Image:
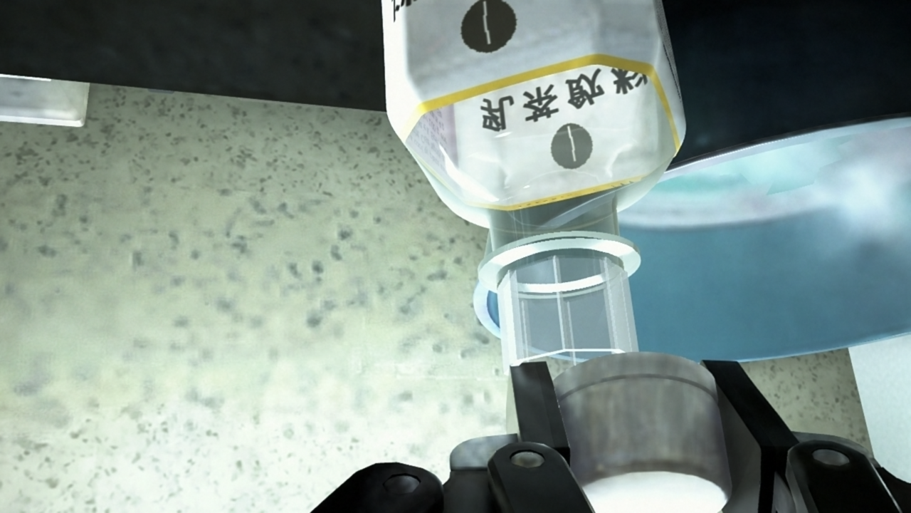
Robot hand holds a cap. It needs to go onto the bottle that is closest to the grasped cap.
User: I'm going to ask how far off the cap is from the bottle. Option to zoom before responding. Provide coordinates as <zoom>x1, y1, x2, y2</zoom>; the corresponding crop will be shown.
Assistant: <zoom>320, 83, 750, 513</zoom>
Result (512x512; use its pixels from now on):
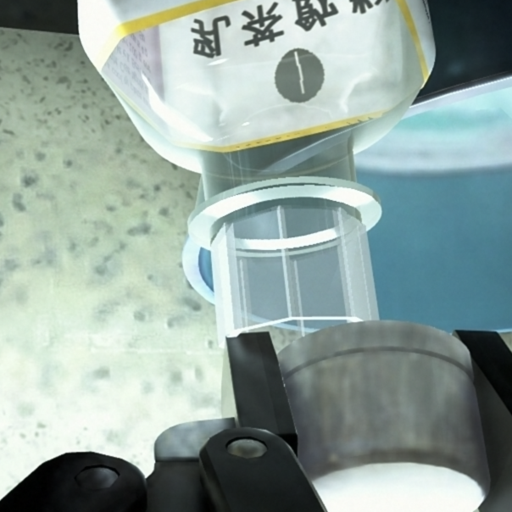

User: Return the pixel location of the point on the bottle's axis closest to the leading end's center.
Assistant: [303, 376]

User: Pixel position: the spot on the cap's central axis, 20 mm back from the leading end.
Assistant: [382, 489]

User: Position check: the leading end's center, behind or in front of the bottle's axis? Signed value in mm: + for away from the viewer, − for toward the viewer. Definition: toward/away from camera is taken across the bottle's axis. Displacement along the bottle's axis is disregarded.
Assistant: -2.5

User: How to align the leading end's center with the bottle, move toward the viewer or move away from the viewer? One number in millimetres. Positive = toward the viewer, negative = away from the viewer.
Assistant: -2.5

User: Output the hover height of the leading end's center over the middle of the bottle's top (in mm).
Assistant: 6.4 mm

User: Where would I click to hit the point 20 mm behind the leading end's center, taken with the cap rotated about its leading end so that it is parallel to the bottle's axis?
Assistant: [385, 496]

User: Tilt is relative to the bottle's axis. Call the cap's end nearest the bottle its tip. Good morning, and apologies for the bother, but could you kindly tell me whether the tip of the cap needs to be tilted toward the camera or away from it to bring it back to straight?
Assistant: Toward

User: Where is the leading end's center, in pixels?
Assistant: [367, 366]

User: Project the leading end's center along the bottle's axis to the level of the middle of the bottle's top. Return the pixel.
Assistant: [362, 327]

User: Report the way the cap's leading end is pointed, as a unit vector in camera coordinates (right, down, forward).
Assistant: [0.01, -0.82, 0.58]

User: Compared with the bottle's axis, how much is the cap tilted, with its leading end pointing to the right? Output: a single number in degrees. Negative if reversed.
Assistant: 1

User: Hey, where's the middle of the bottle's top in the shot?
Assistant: [298, 338]
